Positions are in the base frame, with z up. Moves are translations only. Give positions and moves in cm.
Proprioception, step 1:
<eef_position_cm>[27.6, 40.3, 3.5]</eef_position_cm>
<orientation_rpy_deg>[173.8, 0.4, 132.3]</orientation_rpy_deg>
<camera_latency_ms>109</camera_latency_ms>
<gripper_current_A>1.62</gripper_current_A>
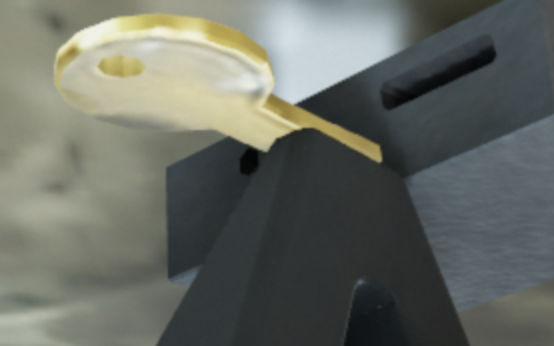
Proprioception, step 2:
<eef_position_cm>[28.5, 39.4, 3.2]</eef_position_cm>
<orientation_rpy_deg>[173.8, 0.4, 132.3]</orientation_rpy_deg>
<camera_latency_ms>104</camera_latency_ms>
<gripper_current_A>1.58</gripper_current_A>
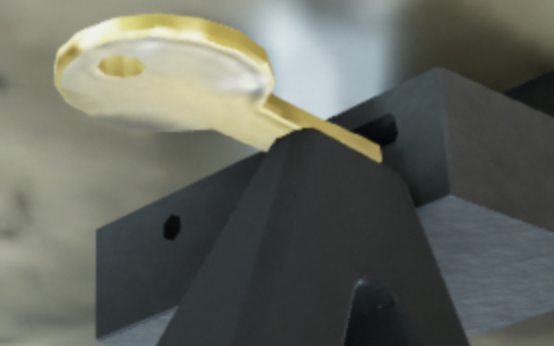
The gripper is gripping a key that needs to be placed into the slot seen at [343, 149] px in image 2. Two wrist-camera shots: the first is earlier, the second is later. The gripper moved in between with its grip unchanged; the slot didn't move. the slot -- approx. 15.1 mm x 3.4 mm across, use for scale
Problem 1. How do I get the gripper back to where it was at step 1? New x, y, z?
[27.6, 40.3, 3.5]
